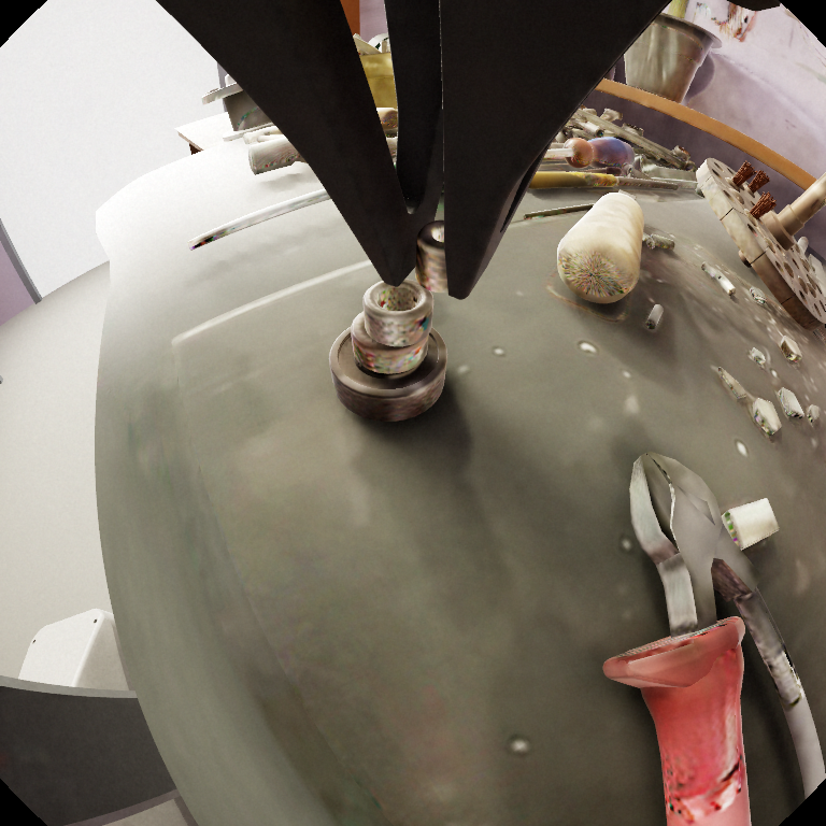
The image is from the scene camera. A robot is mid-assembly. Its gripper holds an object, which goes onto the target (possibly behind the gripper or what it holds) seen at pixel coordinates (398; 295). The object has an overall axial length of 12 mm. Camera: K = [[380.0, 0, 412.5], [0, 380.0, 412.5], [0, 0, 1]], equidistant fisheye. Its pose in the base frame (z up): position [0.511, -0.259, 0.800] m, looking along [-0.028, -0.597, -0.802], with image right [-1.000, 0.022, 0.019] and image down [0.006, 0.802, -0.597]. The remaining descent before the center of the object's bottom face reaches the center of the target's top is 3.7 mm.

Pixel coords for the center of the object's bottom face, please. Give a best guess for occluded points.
(440, 277)
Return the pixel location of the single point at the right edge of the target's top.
(434, 296)
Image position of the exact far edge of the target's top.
(400, 276)
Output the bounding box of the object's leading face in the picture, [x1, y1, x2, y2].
[414, 260, 465, 295]
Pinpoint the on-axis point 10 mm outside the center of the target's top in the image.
(397, 257)
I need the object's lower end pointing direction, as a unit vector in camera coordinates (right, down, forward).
[0.00, 0.44, 0.90]
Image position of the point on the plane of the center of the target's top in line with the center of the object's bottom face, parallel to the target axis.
(439, 290)
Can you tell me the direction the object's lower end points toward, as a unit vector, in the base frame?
[-0.02, -0.18, -0.98]
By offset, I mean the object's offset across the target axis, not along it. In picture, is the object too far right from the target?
Yes
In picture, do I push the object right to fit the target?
No
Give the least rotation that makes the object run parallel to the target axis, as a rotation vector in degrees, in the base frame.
[10, -1, 0]
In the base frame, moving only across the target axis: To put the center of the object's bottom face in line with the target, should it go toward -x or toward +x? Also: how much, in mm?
+x, 9.3 mm
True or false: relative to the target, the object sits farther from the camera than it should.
True
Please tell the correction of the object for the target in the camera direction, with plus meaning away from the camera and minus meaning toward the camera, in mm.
-2.5 mm
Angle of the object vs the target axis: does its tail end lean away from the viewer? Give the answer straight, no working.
no
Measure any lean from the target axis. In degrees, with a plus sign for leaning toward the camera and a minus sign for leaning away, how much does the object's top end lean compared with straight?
+10°
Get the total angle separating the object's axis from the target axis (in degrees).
10°
